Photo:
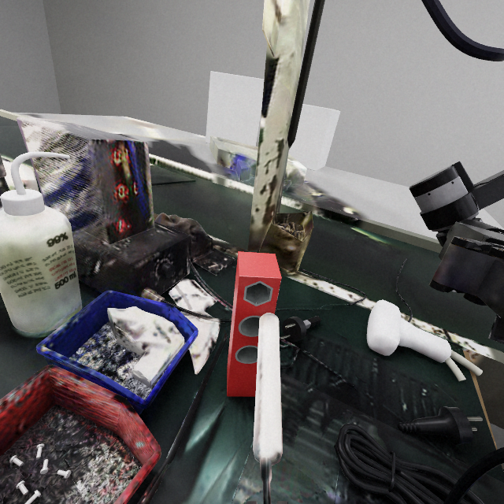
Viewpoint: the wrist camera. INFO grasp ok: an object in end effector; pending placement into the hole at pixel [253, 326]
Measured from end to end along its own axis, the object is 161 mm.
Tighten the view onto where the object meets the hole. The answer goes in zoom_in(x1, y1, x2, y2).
zoom_in(210, 290, 320, 400)
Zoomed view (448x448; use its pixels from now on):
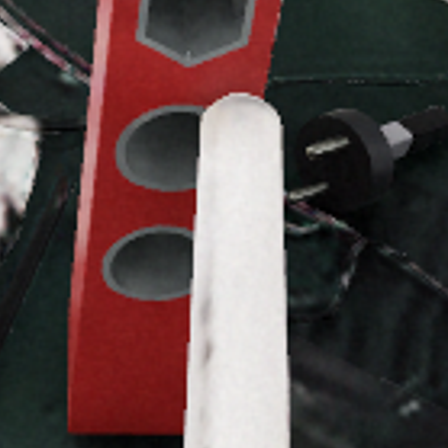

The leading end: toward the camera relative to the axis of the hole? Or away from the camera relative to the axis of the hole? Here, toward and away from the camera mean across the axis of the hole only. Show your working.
Leading end at (240, 115), hole at (175, 150)
Gap along the axis ≈ 0.6 mm
Pushed straight in, it lands at (240, 113)
Its miss has a component of 28.4 px toward the camera
Scale that way ≈ 3.37 px/mm
Offset = 28.4 / 3.37 = 8.4 mm
Final answer: Toward

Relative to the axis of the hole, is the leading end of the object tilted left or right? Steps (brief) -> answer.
Leading end at (240, 115)
50 mm back along its center line: (240, 320)
If it were straight, that would be at (274, 316)
The difference has a component of 34.4 px left
At about 5.71 px/mm, that's 34.4 / 5.71 = 6.0 mm
Its back end leans asin(6.0 / 50) = 7° that way, so its leading end points right
Final answer: Right

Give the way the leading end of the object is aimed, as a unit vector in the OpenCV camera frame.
[0.05, -0.52, 0.85]
